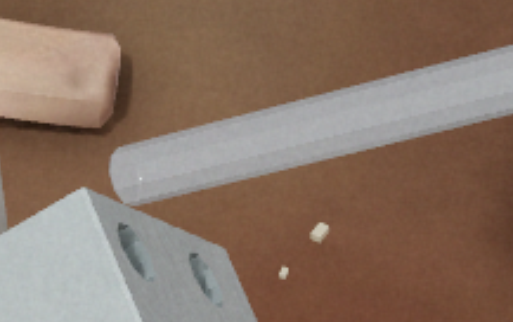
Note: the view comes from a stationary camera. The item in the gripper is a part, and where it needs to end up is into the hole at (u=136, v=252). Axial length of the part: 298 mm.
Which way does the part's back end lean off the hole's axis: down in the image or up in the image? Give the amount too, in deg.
down, 14°
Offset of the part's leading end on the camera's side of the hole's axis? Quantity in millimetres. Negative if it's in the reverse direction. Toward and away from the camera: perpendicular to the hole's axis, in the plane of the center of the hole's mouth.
-6.5
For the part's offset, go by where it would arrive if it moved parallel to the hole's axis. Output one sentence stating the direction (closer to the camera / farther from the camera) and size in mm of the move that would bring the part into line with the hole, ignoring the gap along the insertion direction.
Move it 6.5 mm closer to the camera.
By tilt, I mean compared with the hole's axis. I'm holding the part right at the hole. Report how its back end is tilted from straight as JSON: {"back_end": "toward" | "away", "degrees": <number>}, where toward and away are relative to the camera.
{"back_end": "toward", "degrees": 13}
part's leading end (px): (124, 177)
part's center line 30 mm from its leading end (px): (351, 120)
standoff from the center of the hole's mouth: 1.3 mm
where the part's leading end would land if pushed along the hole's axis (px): (115, 182)
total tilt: 19°
